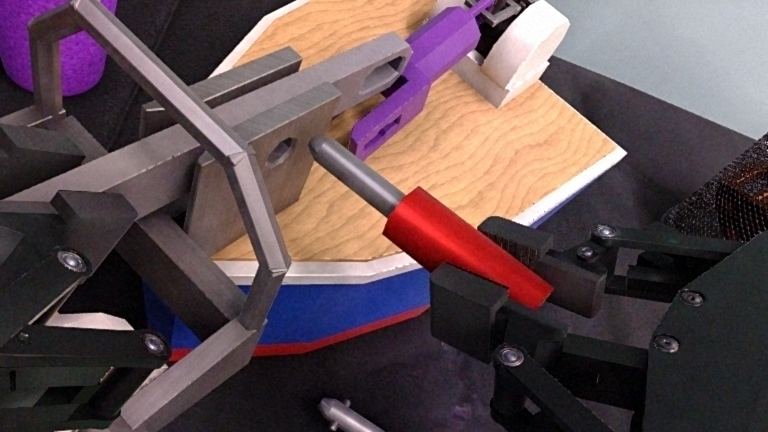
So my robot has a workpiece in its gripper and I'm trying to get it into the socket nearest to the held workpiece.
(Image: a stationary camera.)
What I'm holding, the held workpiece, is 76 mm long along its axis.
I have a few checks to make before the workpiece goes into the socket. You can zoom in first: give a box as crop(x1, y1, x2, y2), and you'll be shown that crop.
crop(240, 70, 410, 240)
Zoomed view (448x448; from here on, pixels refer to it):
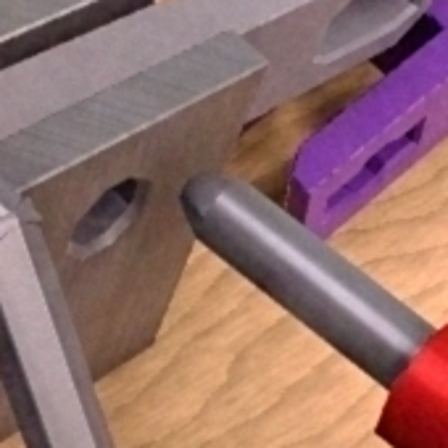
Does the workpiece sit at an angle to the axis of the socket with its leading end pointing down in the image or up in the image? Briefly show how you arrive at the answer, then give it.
Leading end at (191,187)
30 mm back along its center line: (404,353)
If it were straight, that would be at (391,377)
The difference has a component of 25.1 px up in the image
At about 9.76 px/mm, that's 25.1 / 9.76 = 2.6 mm
Its rear end leans asin(2.6 / 30) = 5° that way, so its leading end points down in the image
Answer: Down
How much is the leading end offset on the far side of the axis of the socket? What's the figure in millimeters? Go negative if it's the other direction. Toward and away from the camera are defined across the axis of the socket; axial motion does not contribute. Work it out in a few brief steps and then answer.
Leading end at (191,187), socket at (109,216)
Gap along the axis ≈ 3.0 mm
Pushed straight in, it lands at (172,168)
Its miss has a component of 12.1 px away from the camera
Scale that way ≈ 3.5 px/mm
Offset = 12.1 / 3.5 = 3.5 mm
Answer: 3.5
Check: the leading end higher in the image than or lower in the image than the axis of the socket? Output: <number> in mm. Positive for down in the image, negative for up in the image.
-8.3
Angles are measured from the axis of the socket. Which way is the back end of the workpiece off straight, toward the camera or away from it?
Toward the camera, by 6°.
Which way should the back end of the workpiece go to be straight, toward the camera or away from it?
Away from the camera, by 6°.
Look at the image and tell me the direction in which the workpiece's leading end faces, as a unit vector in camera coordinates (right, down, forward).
[-0.75, -0.60, 0.28]
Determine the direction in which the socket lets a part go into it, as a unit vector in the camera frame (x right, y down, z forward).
[-0.71, -0.68, 0.19]
